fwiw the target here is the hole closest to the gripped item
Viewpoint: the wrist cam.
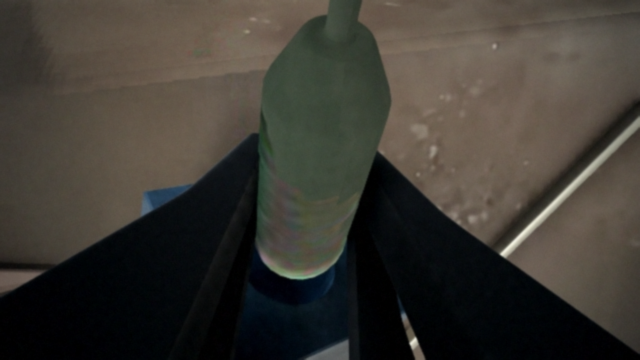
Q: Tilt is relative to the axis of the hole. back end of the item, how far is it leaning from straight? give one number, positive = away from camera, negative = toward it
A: -15°

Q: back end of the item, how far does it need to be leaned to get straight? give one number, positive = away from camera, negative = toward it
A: +15°

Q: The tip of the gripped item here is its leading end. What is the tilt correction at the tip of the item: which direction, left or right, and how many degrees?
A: Left, 7°

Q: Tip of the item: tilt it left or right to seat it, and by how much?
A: Left by 7°

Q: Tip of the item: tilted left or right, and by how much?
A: Right by 7°
